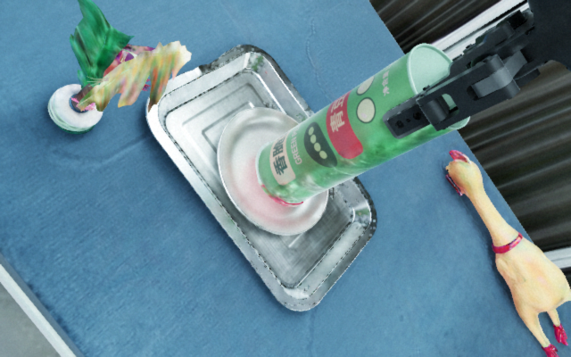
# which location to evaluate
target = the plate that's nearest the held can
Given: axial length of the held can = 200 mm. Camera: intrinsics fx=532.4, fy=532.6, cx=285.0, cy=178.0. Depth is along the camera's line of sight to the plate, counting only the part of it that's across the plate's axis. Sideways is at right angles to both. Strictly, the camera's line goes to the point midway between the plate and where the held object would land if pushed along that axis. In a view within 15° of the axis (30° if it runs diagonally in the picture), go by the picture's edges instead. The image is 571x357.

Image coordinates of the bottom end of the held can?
[283, 173]

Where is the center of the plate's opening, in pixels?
[277, 168]

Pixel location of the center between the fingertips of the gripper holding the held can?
[411, 106]

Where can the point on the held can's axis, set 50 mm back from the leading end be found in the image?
[314, 156]

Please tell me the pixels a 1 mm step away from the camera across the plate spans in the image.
0.7

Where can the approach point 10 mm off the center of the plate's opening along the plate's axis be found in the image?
[283, 165]

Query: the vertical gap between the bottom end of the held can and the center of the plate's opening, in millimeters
3.4 mm

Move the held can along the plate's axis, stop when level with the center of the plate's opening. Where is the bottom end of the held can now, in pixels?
[281, 174]
